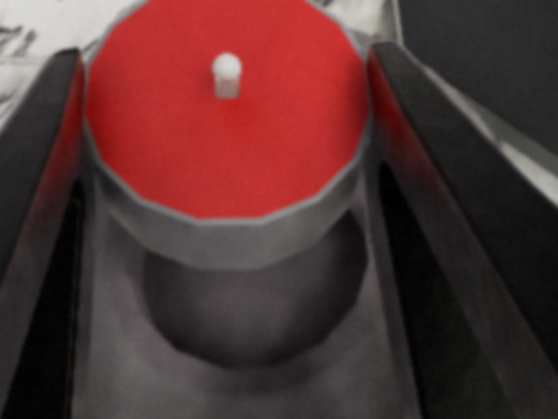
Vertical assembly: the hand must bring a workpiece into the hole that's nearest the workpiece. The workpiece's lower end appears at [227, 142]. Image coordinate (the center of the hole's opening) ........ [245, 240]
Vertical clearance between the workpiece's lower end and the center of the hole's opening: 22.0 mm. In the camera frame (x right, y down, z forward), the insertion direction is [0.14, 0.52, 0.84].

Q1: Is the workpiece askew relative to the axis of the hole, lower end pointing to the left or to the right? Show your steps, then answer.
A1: Lower end at [227, 142]
20 mm back along its center line: [226, 61]
If it were straight, that would be at [204, 69]
The difference has a component of 23.4 px to the right
At about 8.18 px/mm, that's 23.4 / 8.18 = 2.9 mm
Its tail end leans asin(2.9 / 20) = 8° that way, so its lower end points to the left
Final answer: left
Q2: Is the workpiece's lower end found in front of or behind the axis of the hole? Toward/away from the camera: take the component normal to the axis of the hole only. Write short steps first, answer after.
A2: Lower end at [227, 142], hole at [245, 240]
Gap along the axis ≈ 22.0 mm
Pushed straight in, it lands at [246, 201]
Its miss has a component of 36.3 px away from the viewer
Scale that way ≈ 5.76 px/mm
Offset = 36.3 / 5.76 = 6.3 mm
Final answer: behind
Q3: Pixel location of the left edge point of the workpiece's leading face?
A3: [94, 177]
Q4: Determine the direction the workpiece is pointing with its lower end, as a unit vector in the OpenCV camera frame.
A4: [0.00, 0.57, 0.82]
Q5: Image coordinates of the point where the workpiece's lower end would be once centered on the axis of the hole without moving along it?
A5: [225, 185]
